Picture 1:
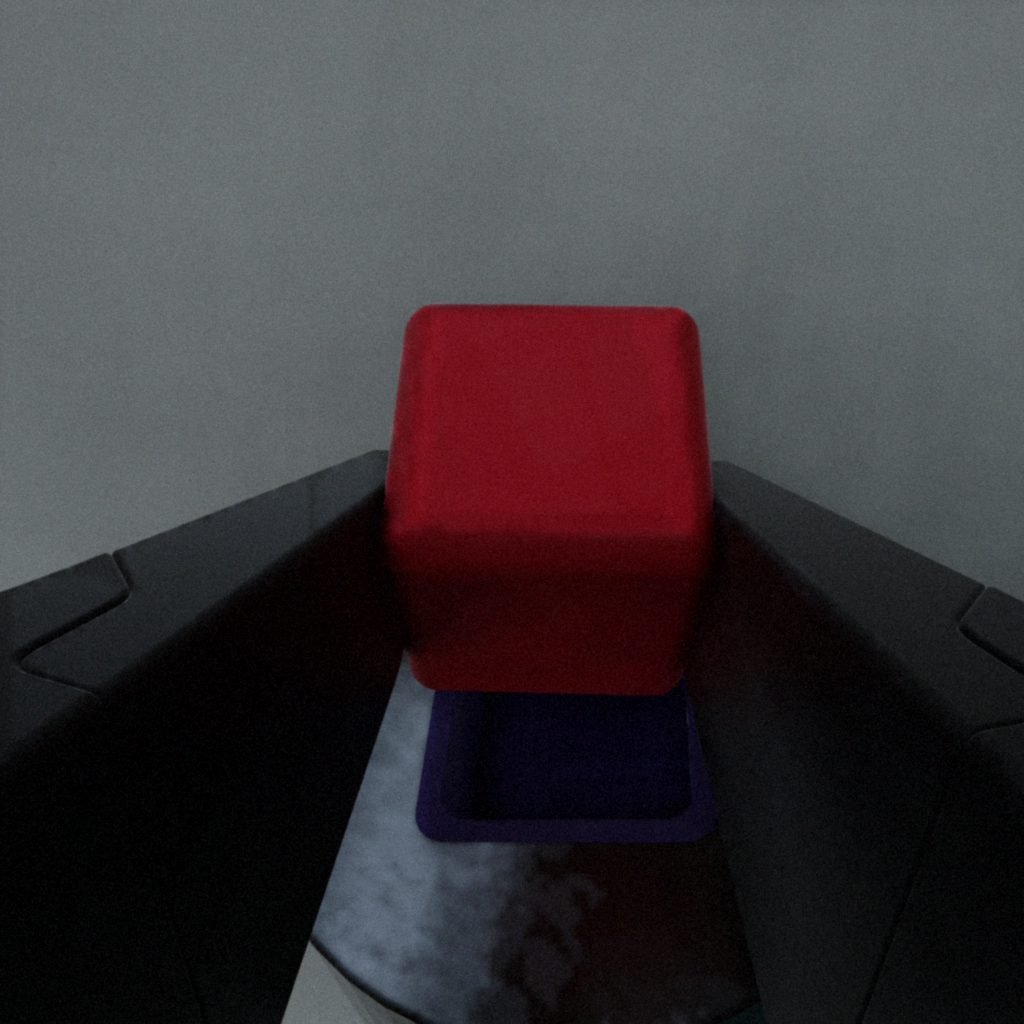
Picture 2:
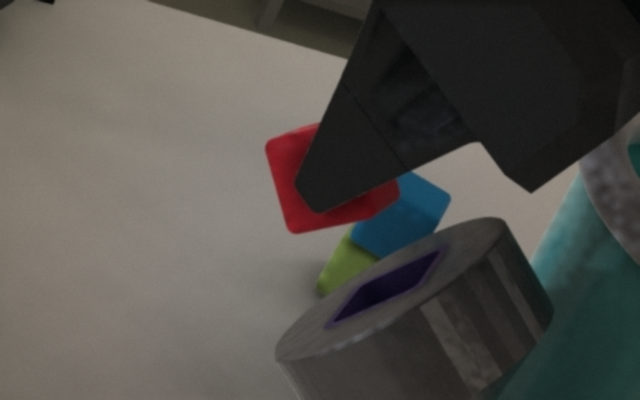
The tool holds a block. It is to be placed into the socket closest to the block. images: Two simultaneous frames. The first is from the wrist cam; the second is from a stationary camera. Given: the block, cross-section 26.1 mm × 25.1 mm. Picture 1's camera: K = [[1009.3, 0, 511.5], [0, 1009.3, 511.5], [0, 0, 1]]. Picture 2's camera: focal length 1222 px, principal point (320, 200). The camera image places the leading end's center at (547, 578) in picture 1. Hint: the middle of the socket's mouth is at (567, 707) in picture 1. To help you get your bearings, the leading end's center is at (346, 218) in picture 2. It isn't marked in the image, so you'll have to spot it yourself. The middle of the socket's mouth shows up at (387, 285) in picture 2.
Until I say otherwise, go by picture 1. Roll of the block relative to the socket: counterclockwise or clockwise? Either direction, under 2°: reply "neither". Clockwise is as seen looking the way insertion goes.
neither

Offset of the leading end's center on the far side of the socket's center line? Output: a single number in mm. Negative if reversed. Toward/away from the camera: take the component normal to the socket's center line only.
0

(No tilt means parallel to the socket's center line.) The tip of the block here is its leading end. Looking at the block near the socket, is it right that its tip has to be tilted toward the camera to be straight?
Yes

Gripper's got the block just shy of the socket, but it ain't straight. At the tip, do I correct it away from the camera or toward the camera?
Toward

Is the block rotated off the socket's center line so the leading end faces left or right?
Left
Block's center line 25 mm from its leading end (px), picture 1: (549, 424)
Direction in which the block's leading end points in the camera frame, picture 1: [0.02, 0.54, 0.84]
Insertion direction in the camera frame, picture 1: [0.14, 0.71, 0.68]
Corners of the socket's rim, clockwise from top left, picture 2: (361, 285), (442, 248), (415, 286), (330, 325)
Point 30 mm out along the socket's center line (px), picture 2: (331, 192)
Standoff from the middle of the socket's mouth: 22 mm
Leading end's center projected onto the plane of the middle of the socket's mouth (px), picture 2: (386, 285)
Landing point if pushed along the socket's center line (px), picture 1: (570, 705)

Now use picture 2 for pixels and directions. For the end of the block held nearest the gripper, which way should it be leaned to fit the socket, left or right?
left
